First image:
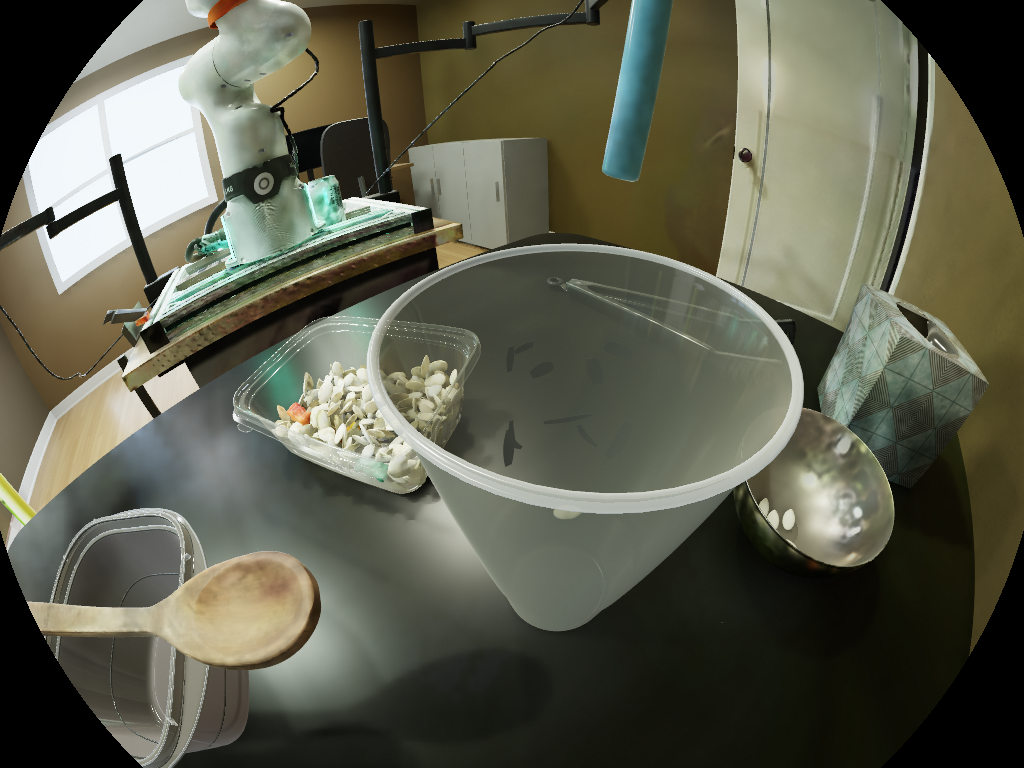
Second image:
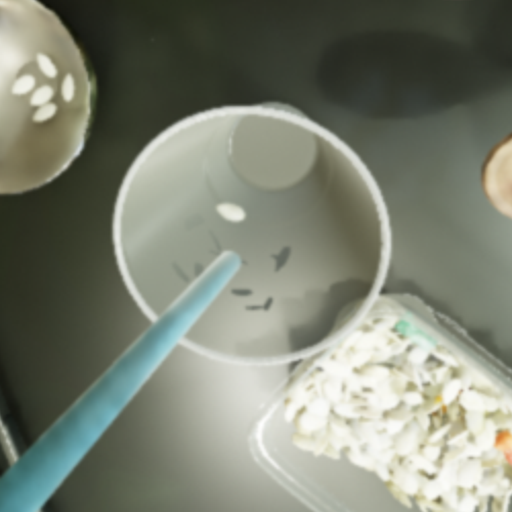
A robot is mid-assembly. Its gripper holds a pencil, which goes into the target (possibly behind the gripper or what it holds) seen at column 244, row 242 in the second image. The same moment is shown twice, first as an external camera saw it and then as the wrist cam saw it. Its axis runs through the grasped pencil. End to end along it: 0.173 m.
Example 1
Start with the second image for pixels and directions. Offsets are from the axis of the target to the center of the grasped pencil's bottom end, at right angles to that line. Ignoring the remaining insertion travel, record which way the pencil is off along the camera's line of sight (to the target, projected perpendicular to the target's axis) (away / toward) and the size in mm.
Toward, 5.0 mm
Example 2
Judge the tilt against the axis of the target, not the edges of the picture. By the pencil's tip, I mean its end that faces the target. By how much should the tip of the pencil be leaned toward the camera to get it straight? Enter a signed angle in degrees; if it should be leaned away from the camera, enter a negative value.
1.7°
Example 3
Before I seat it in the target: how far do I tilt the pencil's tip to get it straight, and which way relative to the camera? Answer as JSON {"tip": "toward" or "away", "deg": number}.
{"tip": "toward", "deg": 1.7}
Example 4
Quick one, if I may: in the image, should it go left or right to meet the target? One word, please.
right
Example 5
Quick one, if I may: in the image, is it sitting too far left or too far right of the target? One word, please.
left
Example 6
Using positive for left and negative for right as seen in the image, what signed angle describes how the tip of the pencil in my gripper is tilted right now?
-9.5°
